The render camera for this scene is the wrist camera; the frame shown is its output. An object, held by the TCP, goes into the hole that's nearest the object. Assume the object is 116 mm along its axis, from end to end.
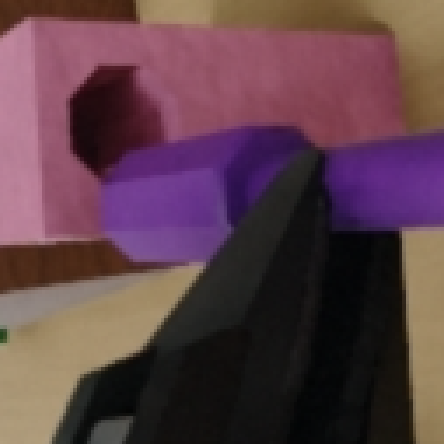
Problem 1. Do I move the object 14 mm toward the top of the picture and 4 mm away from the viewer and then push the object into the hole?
Yes. It's already straight, so go ahead.
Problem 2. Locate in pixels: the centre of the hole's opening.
[126, 125]
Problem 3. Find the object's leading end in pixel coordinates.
[148, 206]
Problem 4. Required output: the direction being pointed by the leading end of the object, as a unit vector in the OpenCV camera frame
[-0.41, 0.08, 0.91]
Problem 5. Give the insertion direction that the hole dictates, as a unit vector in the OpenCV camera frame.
[-0.43, 0.11, 0.89]
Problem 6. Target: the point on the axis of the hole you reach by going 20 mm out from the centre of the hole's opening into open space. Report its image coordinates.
[179, 108]
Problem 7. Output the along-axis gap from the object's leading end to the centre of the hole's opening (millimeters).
10 mm
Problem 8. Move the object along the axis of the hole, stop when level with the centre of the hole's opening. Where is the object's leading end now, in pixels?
[122, 209]
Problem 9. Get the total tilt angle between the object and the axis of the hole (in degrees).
2 degrees
